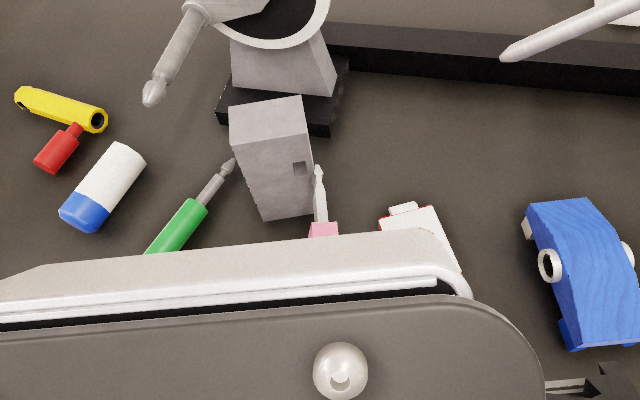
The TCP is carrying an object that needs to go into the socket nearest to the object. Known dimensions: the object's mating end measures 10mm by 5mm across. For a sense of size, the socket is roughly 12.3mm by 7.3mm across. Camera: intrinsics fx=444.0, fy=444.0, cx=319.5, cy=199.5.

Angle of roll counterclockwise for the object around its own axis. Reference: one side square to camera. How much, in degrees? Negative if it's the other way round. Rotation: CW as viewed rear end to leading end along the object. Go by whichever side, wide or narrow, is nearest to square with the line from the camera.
-10
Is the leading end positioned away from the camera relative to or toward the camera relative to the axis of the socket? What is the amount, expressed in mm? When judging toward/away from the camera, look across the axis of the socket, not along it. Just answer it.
1 mm away
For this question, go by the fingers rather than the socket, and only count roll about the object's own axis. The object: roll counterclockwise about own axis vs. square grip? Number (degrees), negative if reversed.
-14
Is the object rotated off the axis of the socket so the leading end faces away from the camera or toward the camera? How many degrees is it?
1 deg toward
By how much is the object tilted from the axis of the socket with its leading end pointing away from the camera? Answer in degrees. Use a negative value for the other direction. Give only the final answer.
-1
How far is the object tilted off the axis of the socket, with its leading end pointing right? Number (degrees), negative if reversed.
3
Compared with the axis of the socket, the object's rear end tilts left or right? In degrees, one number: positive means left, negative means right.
3
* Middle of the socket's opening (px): [299, 168]
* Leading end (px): [316, 168]
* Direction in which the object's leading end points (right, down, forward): [-0.08, -0.86, 0.50]
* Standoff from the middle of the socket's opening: 1 mm
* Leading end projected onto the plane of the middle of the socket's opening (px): [316, 167]
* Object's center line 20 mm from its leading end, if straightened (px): [321, 200]
